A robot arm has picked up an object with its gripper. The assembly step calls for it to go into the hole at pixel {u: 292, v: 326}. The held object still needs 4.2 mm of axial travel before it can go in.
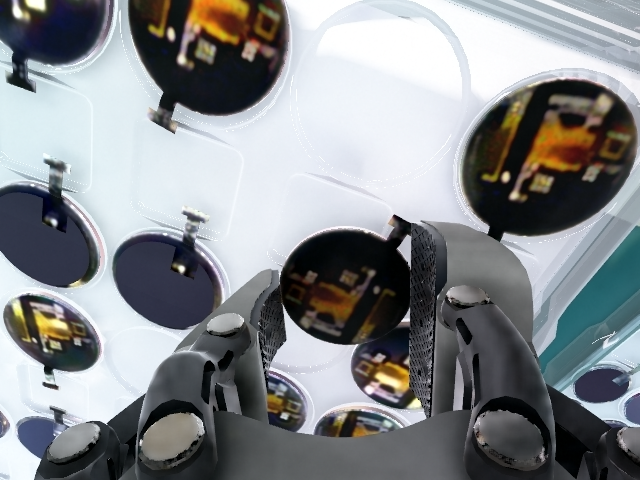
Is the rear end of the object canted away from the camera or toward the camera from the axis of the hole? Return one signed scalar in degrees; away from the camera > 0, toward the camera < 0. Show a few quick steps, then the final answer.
If it were straight, the object would be seen about 34° from end-on
It's seen about 30° from end-on
Its rear end leans 34 - 30 = 4° toward the camera, so its leading end points away from the camera
=> -4
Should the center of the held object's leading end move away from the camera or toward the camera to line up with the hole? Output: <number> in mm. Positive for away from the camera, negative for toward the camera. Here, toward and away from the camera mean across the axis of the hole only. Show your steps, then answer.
Leading end at [345, 286], hole at [292, 326]
Gap along the axis ≈ 4.2 mm
Pushed straight in, it lands at [346, 280]
Its miss has a component of 57.5 px toward the camera
Scale that way ≈ 2.13 px/mm
Offset = 57.5 / 2.13 = 27.0 mm
=> 27.0
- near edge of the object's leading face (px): [361, 227]
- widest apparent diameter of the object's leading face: 132 px
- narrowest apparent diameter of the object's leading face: 114 px
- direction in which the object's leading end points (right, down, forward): [0.07, -0.39, 0.92]
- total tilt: 5°
